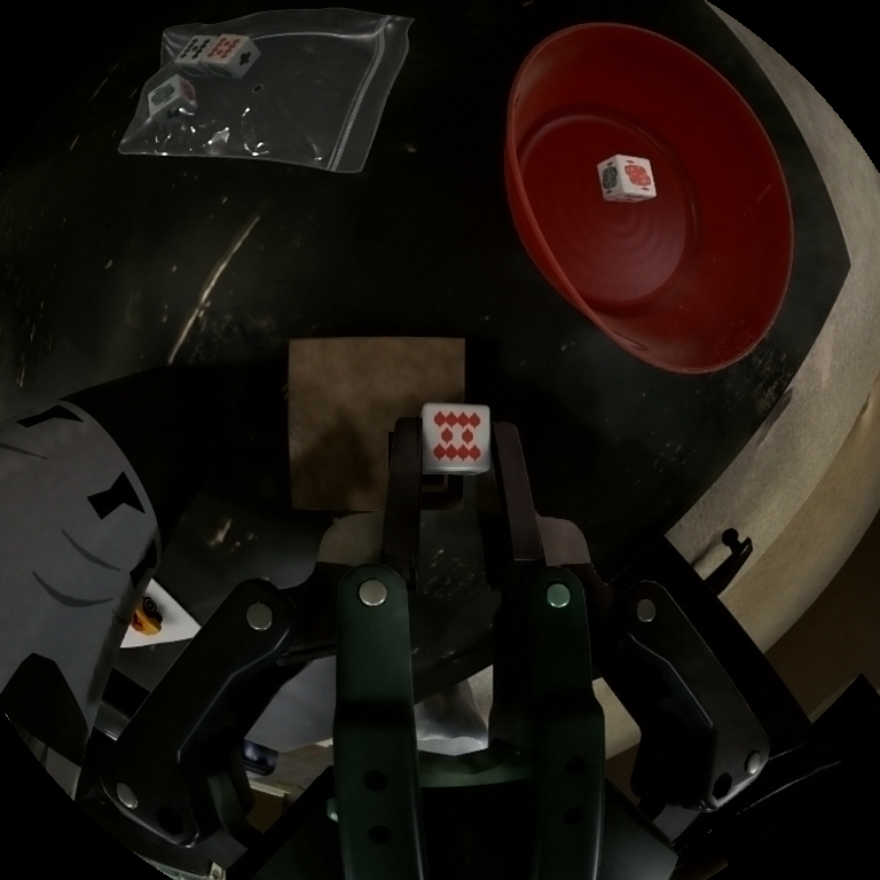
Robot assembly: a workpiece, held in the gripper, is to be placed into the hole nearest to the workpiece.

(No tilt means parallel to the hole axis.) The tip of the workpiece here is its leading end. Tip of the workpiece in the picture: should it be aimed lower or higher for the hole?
higher
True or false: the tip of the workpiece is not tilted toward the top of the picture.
True
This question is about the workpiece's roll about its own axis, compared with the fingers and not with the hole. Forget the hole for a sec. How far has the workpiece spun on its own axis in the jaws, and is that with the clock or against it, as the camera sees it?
2.2 degrees against the clock
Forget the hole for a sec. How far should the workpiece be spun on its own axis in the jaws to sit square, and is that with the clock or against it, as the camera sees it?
2.2 degrees with the clock
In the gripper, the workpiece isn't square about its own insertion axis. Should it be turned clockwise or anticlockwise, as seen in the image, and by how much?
clockwise, 2.2°
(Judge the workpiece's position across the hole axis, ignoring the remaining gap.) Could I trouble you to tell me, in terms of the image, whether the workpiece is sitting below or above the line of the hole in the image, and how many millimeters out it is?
Above, 5.2 mm
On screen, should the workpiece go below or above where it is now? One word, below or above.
below
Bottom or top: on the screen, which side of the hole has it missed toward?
top
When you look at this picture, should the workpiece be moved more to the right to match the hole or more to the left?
left
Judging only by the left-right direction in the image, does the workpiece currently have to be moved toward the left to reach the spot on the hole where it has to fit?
Yes
